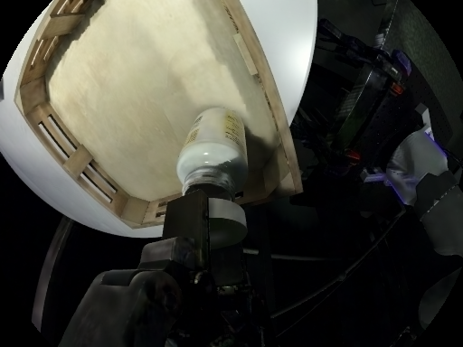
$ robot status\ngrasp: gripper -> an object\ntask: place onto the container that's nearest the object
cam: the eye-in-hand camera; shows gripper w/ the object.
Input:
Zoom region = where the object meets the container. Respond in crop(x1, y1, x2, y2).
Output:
crop(150, 130, 280, 260)
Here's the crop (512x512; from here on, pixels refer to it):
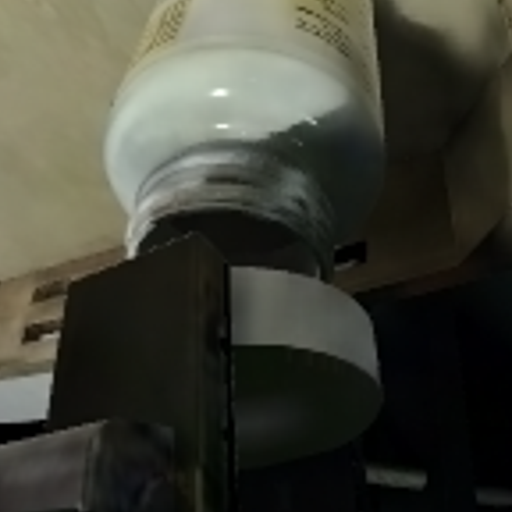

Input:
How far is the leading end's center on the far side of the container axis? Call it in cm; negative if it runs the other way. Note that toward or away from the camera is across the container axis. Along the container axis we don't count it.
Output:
-0.55

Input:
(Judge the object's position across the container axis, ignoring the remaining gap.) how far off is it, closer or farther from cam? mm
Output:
closer, 5.5 mm

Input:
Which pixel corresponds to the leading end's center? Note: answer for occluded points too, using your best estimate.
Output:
x=238, y=350

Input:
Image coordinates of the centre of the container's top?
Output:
x=226, y=275

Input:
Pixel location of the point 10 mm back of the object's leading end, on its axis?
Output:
x=241, y=410

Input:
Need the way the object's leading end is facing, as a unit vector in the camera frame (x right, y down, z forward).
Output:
[-0.11, -0.68, 0.72]

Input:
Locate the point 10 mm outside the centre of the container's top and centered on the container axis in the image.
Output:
x=219, y=324

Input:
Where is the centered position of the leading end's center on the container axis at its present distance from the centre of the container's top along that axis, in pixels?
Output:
x=214, y=365

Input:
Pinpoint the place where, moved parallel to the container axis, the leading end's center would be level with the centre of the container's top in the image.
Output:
x=249, y=258
